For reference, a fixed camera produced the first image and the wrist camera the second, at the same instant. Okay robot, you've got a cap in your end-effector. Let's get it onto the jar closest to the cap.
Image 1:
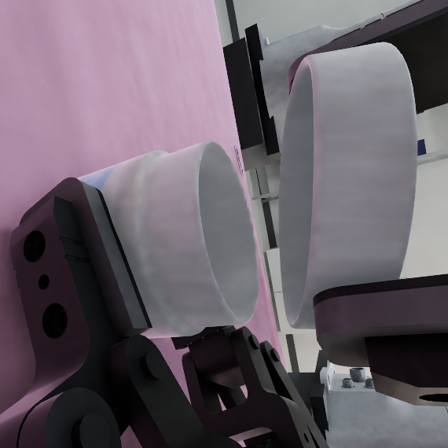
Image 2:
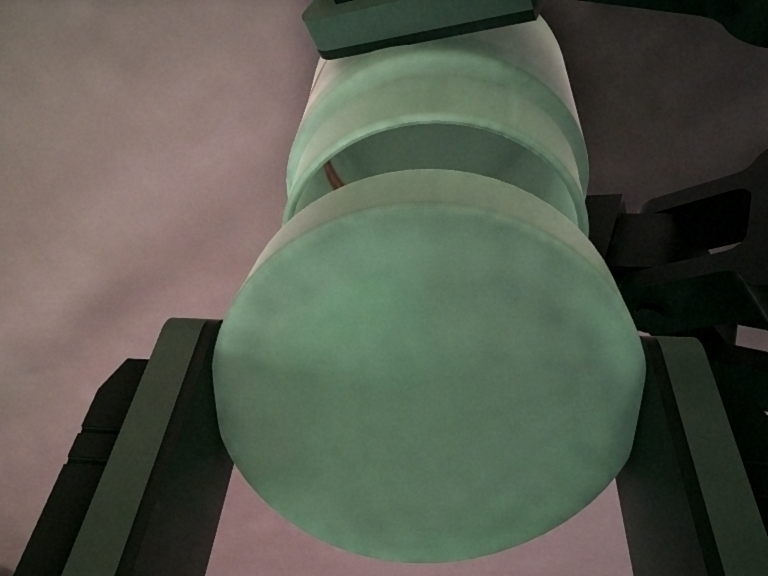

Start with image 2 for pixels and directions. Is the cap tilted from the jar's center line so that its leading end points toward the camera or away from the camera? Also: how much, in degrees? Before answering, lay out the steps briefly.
If it were straight, the cap would be seen about 49° from end-on
It's seen about 32° from end-on
Its tail end leans 49 - 32 = 17° toward the camera, so its leading end points away from the camera
Final answer: 17 degrees away

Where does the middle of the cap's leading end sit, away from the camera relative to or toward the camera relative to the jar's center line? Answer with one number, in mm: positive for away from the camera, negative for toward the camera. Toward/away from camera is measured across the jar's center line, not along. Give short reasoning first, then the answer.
Image 2: leading end at (428, 353), jar at (433, 251)
Image 1: leading end at (288, 201), jar at (233, 232)
Let g be the gap along the axis, d the offset away from image 2's camera, and s the offset to the right in image 2
s ≈ -0.4 mm
In image 2 it looks 14.4 mm out along the axis: 0.65 g + 0.76 d = 14.4
In image 1 it looks 12.7 mm out along the axis: 0.96 g - 0.22 d - 0.16 s = 12.7
Solving: g = 14.6 mm, d = 6.4 mm
Final answer: 6.4

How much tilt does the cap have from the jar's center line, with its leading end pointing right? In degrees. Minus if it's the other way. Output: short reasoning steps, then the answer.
Leading end at (428, 353)
10 mm back along its center line: (427, 393)
If it were straight, that would be at (426, 410)
The difference has a component of 0.8 px right
At about 7.66 px/mm, that's 0.8 / 7.66 = 0.1 mm
Its tail end leans asin(0.1 / 10) = 1° that way, so its leading end points left
Final answer: -1
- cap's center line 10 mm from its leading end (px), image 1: (339, 199)
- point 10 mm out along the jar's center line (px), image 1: (274, 223)
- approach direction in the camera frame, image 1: [-0.86, 0.15, 0.48]
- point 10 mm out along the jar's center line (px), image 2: (432, 298)
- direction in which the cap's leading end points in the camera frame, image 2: [0.06, -0.45, 0.89]
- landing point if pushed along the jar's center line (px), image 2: (430, 282)
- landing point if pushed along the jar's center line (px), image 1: (224, 216)

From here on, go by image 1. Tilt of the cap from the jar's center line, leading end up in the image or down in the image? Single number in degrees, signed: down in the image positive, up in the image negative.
-11

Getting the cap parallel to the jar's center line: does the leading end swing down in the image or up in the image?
down
